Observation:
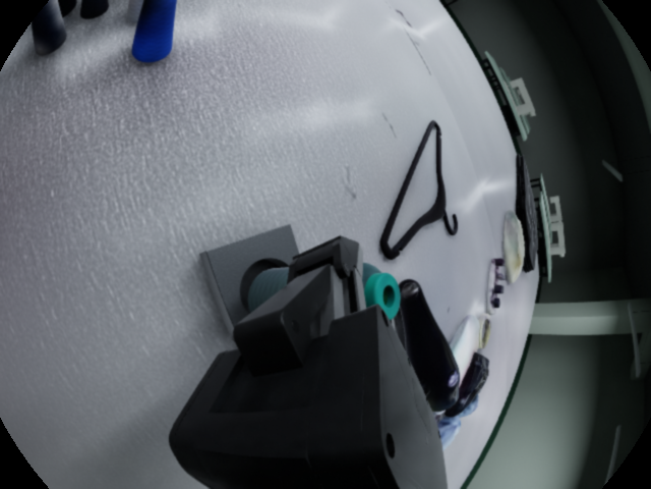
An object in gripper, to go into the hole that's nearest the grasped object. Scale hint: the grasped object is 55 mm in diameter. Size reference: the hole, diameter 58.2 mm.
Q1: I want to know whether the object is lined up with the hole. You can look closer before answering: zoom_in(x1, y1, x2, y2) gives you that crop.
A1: zoom_in(210, 140, 440, 370)
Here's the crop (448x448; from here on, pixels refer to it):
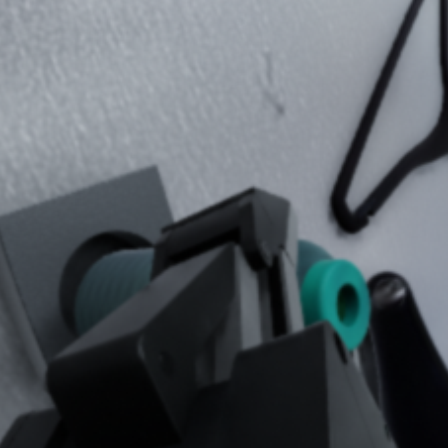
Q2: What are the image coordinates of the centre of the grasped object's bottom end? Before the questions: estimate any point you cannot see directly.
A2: [127, 313]
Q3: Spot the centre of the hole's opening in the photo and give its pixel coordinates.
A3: [119, 293]
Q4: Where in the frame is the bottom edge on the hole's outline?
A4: [107, 355]
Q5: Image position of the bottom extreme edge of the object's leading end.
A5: [120, 373]
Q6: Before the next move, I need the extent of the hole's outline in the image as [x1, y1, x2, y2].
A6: [58, 230, 173, 356]
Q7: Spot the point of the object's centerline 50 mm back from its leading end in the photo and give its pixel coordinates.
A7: [202, 312]
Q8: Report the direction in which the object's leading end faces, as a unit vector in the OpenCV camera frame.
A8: [-0.69, 0.18, 0.70]
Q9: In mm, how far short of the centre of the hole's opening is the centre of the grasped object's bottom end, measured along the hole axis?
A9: 10.1 mm
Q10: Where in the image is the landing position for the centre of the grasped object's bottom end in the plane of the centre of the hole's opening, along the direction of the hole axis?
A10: [118, 310]
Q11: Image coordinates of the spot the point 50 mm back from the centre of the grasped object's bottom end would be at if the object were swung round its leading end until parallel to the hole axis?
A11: [186, 326]
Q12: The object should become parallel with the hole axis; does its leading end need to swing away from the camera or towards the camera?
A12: Away
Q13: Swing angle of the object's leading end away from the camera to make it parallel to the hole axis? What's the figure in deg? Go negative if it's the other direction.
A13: 7
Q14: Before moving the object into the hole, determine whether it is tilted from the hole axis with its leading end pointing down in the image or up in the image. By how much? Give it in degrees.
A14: Down, 7 degrees
